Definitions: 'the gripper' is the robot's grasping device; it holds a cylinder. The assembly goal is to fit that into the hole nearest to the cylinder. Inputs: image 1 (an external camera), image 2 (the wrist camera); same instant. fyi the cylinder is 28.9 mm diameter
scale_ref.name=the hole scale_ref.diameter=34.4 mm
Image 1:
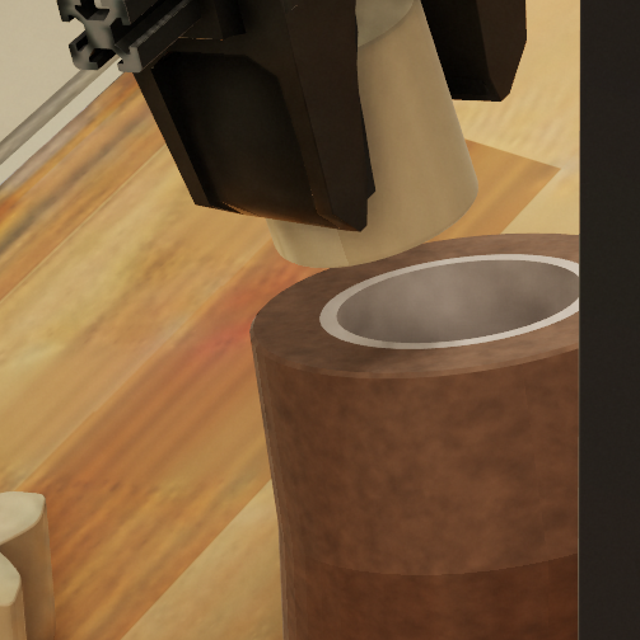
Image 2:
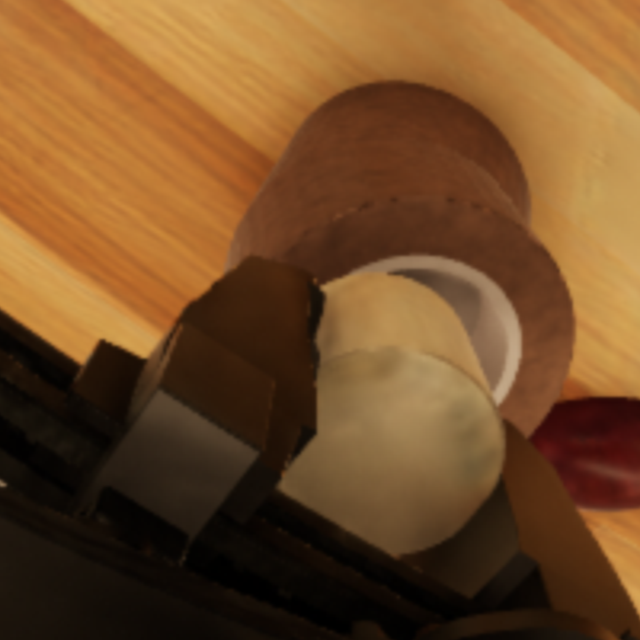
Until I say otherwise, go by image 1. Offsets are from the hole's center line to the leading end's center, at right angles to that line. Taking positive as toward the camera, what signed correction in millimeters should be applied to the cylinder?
-8.9 mm
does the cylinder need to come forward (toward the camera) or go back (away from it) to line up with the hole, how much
back, 8.9 mm
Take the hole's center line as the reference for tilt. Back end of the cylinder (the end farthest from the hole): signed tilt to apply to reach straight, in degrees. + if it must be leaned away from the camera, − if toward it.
6°
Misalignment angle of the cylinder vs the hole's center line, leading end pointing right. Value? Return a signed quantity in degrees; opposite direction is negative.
9
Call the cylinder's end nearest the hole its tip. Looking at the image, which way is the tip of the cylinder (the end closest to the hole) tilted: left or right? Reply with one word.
right
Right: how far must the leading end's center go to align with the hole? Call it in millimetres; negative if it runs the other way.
9.6
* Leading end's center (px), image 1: (378, 219)
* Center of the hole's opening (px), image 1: (459, 300)
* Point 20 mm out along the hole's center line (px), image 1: (441, 163)
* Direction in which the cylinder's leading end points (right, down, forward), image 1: [0.28, 0.86, 0.42]
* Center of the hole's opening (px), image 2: (407, 361)
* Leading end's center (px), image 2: (371, 365)
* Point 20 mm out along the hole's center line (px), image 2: (432, 430)
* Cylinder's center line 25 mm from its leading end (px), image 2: (383, 440)
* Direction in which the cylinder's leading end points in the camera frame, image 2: [-0.07, -0.15, 0.99]
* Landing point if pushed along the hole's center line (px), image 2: (356, 312)
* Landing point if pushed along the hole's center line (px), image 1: (393, 329)
